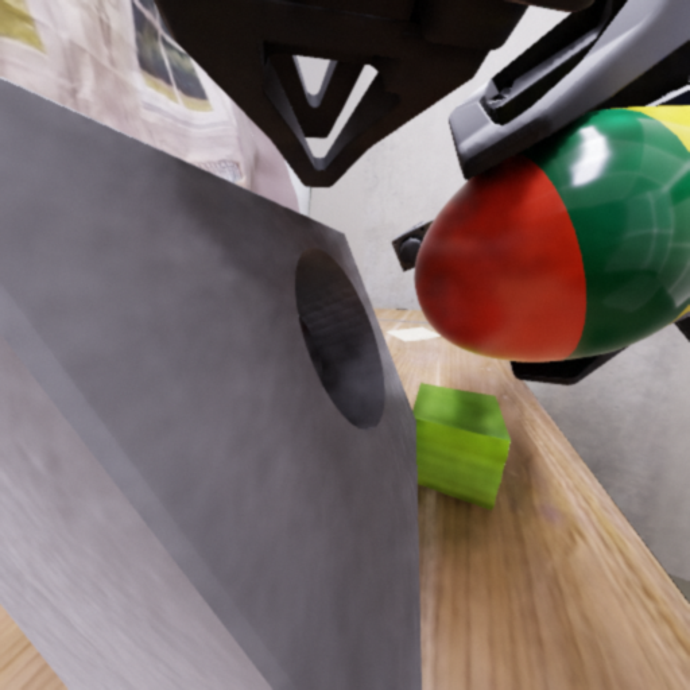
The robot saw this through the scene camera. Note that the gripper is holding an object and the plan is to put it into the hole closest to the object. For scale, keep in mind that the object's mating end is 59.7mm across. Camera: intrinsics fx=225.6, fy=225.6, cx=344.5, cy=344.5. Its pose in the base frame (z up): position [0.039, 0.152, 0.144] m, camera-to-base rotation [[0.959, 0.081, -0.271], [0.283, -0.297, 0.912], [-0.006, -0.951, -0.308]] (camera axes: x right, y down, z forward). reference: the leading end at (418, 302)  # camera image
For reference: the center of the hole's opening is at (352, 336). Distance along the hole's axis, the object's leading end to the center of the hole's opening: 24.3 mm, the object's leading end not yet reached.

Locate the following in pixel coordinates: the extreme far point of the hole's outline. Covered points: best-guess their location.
(372, 327)

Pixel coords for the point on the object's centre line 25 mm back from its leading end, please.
(499, 272)

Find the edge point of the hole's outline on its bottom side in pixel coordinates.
(381, 419)

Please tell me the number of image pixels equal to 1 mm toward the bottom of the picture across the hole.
2.8

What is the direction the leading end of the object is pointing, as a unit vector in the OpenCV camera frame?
[-0.88, 0.30, 0.37]

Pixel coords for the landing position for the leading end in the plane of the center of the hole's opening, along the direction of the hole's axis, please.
(355, 325)

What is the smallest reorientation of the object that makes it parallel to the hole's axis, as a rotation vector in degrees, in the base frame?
[0, 0, 0]

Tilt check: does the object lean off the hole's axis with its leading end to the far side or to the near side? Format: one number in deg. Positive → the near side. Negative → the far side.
0

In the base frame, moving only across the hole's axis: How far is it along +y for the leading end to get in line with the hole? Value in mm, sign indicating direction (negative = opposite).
-8.5

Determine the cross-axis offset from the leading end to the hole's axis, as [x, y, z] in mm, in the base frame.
[0.8, -8.5, -2.0]

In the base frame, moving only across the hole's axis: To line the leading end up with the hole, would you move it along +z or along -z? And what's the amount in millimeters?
2.0 mm -z

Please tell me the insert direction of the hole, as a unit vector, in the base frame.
[-0.92, 0.00, -0.39]

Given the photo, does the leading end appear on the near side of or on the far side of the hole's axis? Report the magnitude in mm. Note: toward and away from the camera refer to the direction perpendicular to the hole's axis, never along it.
8.1 mm to the far side
